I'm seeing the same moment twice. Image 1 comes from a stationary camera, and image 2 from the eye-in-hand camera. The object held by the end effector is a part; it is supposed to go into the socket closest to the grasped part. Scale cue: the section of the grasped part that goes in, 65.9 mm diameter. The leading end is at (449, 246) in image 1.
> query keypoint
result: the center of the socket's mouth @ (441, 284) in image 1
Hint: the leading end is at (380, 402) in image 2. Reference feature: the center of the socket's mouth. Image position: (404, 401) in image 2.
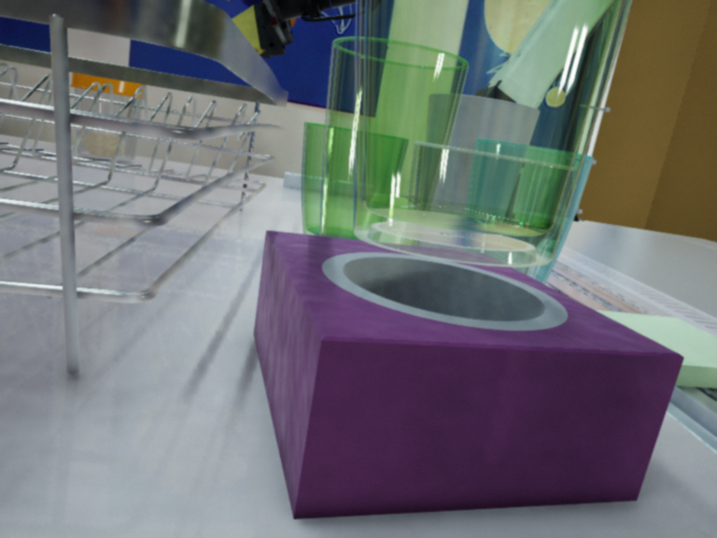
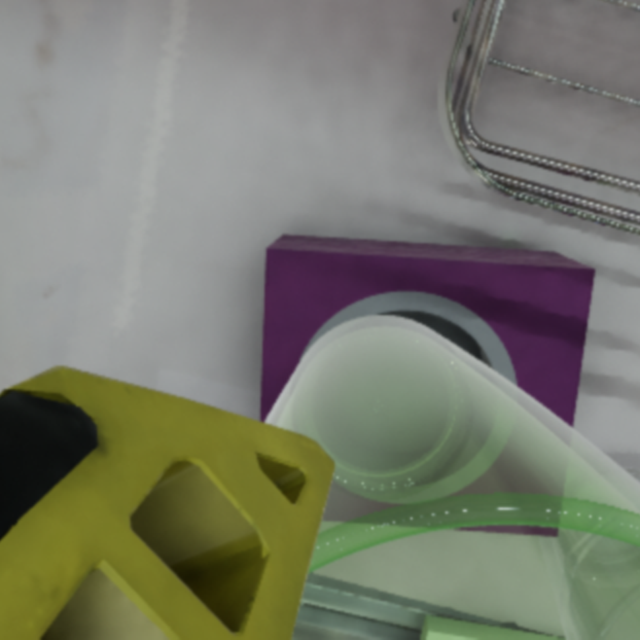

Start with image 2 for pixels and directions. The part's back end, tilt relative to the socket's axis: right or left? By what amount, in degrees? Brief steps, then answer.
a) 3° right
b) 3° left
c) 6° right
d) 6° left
Leading end at (380, 402)
50 mm back along its center line: (395, 472)
If it were straight, that would be at (385, 476)
The difference has a component of 11.1 px right
At about 3.96 px/mm, that's 11.1 / 3.96 = 2.8 mm
Its back end leans asin(2.8 / 50) = 3° that way, so its leading end points left
Answer: a

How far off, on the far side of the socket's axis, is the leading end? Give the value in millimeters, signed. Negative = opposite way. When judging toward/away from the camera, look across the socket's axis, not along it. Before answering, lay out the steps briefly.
Image 2: leading end at (380, 402), socket at (404, 401)
Image 1: leading end at (449, 246), socket at (441, 284)
Let g be the gap along the axis, d the offset away from image 2's camera, and s the offset to the right in image 2
s ≈ -8.4 mm
In image 2 it looks -0.9 mm out along the axis: 0.37 g + 0.93 d + 0.05 s = -0.9
In image 1 it looks 11.9 mm out along the axis: 0.97 g + 0.15 d + 0.19 s = 11.9
Solving: g = 14.9 mm, d = -6.4 mm
Answer: -6.4

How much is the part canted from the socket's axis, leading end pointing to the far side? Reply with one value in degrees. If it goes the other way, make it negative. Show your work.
If it were straight, the part would be seen about 22° from end-on
It's seen about 21° from end-on
Its back end leans 22 - 21 = 1° to the near side, so its leading end points to the far side
Answer: 1

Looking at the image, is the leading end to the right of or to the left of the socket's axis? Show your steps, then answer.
Leading end at (380, 402), socket at (404, 401)
Gap along the axis ≈ 14.8 mm
Pushed straight in, it lands at (378, 386)
Its miss has a component of 23.6 px left
Scale that way ≈ 2.8 px/mm
Offset = 23.6 / 2.8 = 8.4 mm
Answer: left
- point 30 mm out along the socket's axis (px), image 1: (460, 195)
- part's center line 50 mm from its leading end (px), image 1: (476, 76)
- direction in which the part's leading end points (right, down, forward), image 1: [-0.12, 0.97, 0.20]
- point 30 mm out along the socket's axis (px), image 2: (410, 437)
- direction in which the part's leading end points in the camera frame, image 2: [-0.03, -0.17, 0.98]
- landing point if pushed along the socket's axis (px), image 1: (440, 292)
